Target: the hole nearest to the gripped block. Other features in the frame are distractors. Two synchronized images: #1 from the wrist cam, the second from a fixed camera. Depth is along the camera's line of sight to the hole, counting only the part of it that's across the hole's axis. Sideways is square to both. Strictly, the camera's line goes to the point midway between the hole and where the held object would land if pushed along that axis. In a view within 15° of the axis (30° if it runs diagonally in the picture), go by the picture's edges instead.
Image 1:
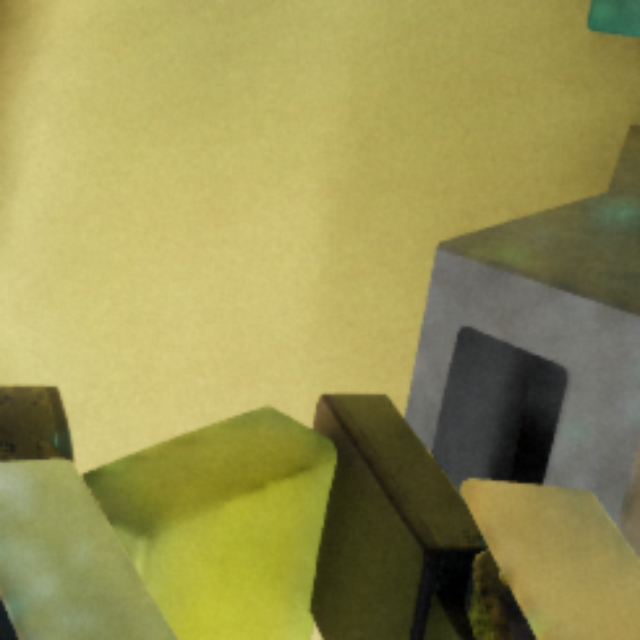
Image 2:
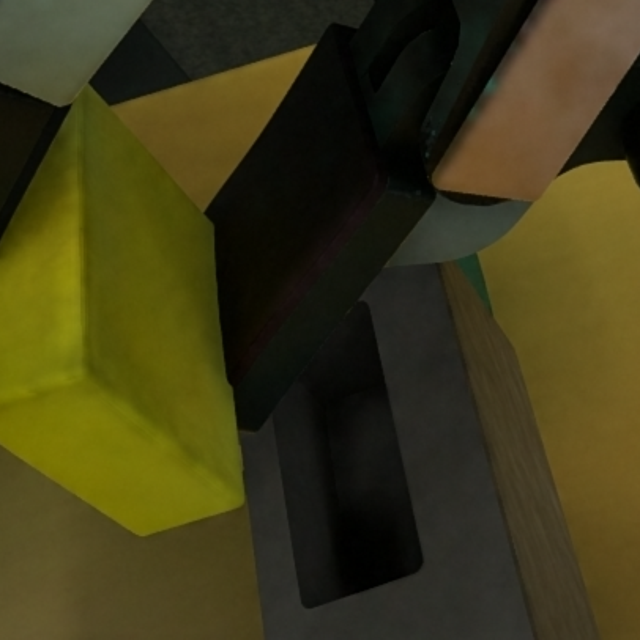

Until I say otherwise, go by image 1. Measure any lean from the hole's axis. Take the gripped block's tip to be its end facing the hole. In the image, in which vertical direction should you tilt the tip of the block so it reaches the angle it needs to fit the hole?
Down
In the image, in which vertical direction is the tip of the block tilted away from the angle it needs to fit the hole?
Up
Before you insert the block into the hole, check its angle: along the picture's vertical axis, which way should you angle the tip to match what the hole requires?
Down
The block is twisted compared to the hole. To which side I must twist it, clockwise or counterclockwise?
Counterclockwise
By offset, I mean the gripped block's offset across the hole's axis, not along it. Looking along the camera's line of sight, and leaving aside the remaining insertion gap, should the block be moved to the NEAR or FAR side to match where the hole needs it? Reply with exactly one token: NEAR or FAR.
NEAR
